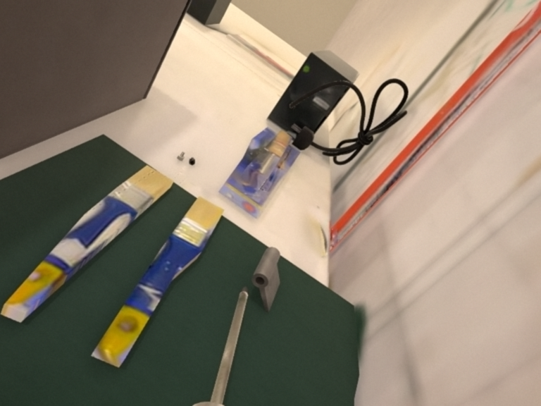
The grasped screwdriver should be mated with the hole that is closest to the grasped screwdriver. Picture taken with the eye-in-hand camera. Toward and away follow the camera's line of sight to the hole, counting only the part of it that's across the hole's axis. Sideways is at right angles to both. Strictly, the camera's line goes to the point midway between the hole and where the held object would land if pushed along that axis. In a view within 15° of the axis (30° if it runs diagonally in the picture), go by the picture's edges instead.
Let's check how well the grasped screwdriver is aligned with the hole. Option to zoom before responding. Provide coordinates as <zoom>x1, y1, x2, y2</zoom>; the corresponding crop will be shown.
<zoom>200, 230, 300, 330</zoom>
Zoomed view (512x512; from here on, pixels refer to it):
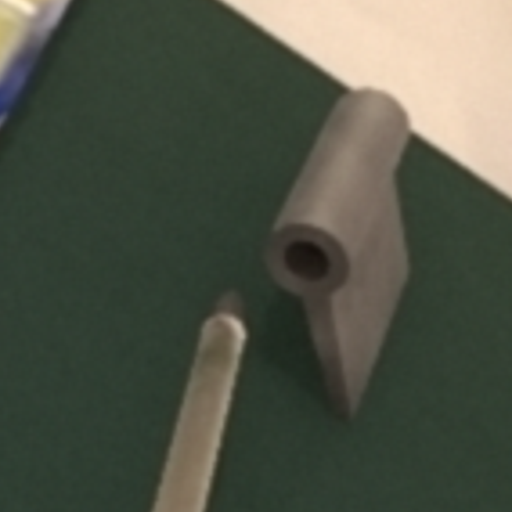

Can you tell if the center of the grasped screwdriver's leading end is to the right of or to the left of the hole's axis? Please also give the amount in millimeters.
7.8 mm left

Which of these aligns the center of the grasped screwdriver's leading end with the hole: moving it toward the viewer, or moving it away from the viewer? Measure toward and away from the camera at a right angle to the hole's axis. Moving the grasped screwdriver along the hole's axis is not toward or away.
Away

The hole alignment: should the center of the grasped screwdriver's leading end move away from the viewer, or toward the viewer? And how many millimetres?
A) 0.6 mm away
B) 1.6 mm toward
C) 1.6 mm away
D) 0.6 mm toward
C

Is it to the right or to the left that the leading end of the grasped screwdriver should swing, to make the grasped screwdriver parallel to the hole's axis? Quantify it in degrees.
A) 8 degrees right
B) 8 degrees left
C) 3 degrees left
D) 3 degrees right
A

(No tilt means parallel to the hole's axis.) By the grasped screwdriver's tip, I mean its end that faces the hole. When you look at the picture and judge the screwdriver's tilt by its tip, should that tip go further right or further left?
The tip should go further right.

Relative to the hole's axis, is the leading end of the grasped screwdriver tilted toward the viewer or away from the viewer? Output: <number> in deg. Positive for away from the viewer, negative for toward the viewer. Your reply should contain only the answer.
8
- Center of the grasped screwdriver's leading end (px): (233, 295)
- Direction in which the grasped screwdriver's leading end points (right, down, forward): [0.06, -0.33, 0.94]
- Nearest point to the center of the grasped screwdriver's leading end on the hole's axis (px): (275, 327)
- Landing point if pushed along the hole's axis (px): (266, 231)
